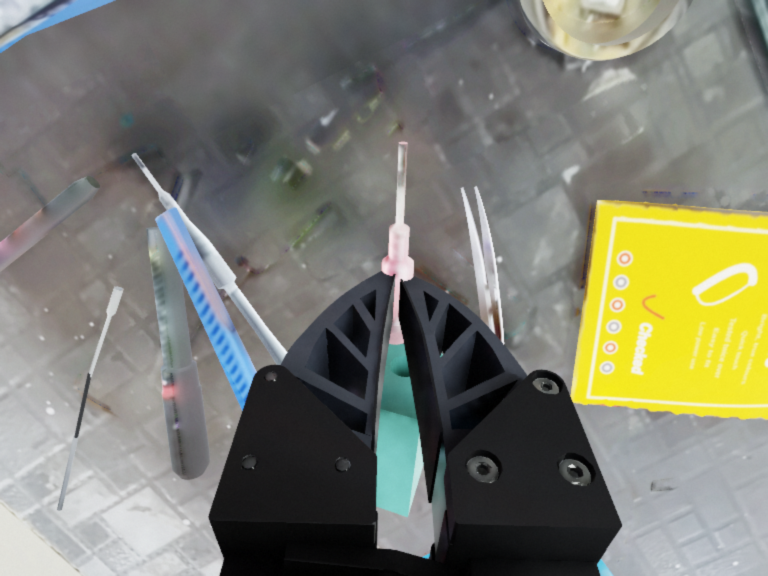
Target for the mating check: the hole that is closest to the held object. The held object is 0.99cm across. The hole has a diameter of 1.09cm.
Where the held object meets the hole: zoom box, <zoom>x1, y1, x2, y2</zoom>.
<zoom>290, 210, 510, 430</zoom>
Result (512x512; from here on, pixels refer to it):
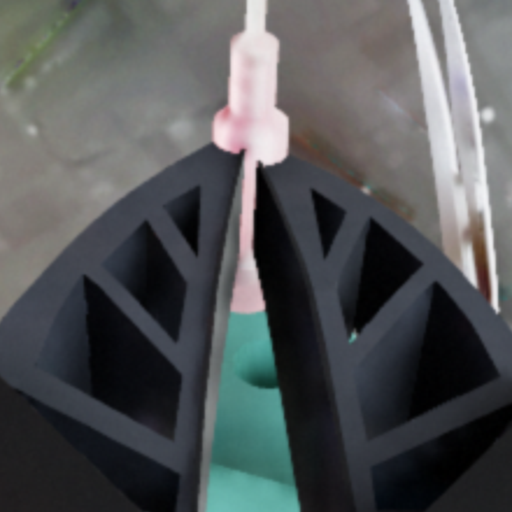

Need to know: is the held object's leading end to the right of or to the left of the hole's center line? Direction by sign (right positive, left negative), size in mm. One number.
-4

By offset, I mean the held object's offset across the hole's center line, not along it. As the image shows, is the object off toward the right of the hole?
No

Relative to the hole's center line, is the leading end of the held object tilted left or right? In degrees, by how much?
Right, 1°

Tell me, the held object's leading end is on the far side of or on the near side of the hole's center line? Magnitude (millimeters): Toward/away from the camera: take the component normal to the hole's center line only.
Near side, 3 mm

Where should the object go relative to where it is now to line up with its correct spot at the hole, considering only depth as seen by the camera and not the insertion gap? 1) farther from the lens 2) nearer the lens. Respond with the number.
1

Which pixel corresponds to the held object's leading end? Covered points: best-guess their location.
[243, 290]

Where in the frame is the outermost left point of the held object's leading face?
[210, 288]

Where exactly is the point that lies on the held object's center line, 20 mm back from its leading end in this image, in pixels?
[248, 177]

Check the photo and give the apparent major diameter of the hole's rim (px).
69 px

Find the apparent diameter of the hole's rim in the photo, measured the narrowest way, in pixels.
48 px

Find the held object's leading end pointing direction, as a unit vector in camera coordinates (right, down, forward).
[-0.02, 0.83, 0.55]

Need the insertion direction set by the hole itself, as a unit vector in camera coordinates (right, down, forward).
[-0.05, 0.83, 0.56]

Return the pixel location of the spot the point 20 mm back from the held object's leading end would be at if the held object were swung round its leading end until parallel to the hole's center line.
[252, 178]

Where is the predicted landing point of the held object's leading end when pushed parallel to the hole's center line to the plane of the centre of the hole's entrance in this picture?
[237, 376]
